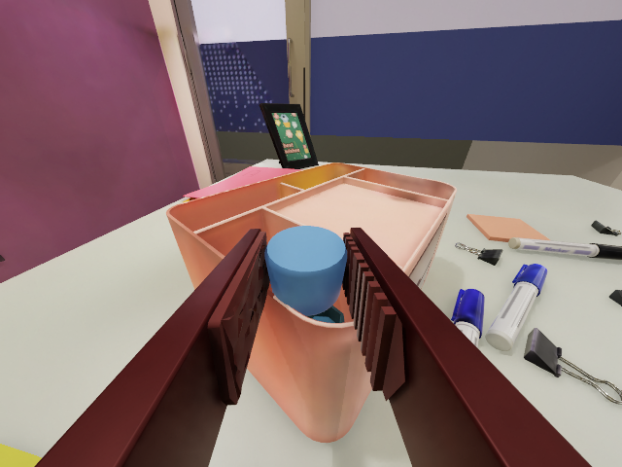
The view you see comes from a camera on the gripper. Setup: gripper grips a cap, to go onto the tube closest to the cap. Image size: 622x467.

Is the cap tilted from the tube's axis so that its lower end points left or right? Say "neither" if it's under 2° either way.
neither
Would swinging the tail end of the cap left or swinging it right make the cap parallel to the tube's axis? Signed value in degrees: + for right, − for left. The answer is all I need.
0.2
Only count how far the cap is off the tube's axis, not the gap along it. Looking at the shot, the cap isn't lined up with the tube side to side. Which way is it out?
Left
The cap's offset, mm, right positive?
-7.1 mm
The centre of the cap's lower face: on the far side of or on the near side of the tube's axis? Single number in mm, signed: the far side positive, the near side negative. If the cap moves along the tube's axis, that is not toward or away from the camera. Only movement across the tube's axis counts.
-0.7
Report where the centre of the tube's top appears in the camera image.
(322, 320)
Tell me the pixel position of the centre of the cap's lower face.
(306, 289)
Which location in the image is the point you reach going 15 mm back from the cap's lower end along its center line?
(306, 259)
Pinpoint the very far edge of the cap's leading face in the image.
(308, 267)
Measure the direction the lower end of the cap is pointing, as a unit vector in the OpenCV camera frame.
[-0.01, 0.85, 0.53]
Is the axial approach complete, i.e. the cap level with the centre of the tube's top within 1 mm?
No
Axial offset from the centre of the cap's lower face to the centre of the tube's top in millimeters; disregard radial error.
19.7 mm
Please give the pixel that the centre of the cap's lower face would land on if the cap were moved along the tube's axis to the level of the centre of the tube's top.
(306, 321)
